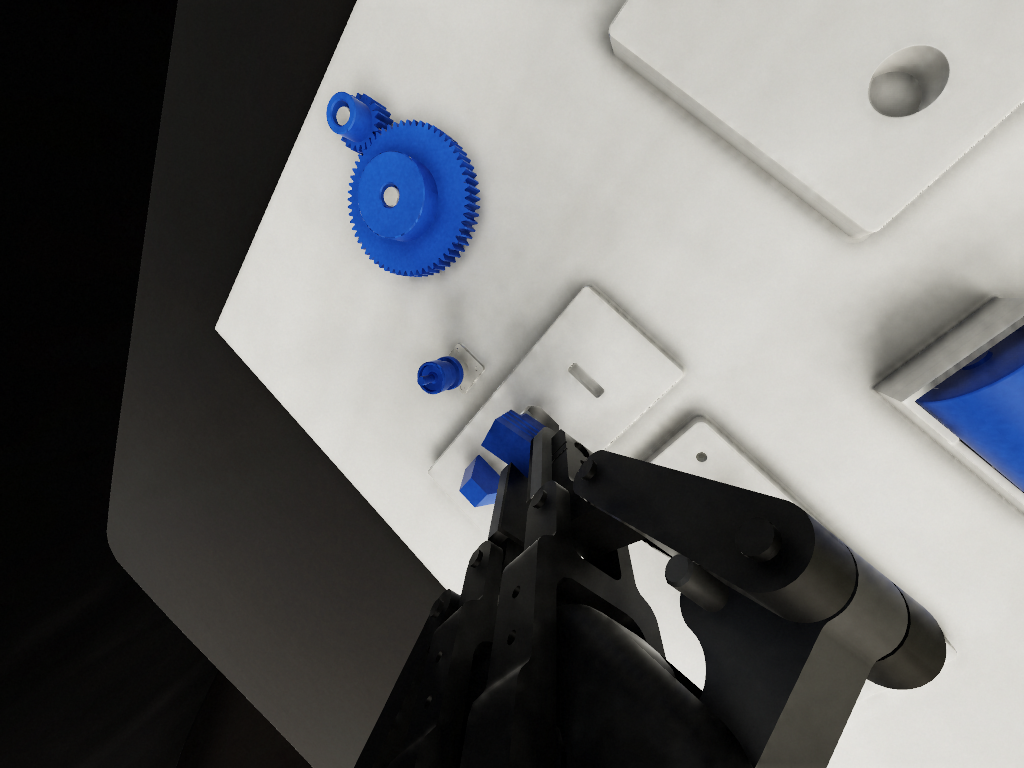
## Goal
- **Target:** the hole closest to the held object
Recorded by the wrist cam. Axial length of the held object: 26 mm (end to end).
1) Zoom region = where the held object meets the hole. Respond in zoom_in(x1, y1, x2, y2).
zoom_in(480, 380, 580, 480)
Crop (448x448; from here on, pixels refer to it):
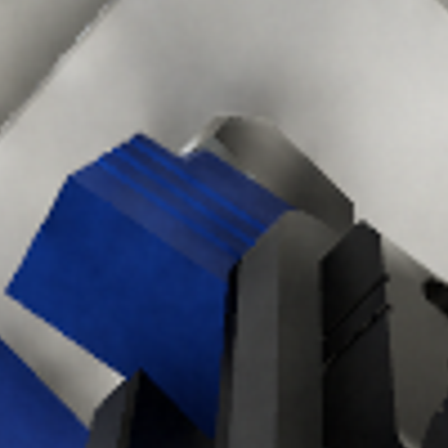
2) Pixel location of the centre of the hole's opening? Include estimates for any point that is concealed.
(274, 196)
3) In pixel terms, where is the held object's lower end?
(241, 220)
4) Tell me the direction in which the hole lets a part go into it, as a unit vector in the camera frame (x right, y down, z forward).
[0.37, -0.18, 0.91]
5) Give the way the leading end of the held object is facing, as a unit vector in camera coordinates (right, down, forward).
[0.37, -0.17, 0.91]
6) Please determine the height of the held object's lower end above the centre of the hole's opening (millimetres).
2.9 mm
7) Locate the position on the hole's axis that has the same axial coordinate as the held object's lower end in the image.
(265, 204)
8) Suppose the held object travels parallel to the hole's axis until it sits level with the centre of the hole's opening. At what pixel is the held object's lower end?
(251, 211)
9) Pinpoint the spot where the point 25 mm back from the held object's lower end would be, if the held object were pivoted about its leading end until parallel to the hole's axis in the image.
(141, 306)
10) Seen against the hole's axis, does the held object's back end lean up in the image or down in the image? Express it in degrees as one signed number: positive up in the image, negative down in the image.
0
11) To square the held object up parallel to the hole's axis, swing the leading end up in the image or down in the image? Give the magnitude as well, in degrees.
0°
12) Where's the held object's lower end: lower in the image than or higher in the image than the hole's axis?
lower
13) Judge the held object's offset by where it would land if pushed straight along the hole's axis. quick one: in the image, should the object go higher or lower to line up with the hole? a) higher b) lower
a
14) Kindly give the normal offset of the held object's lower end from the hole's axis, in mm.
3.0 mm
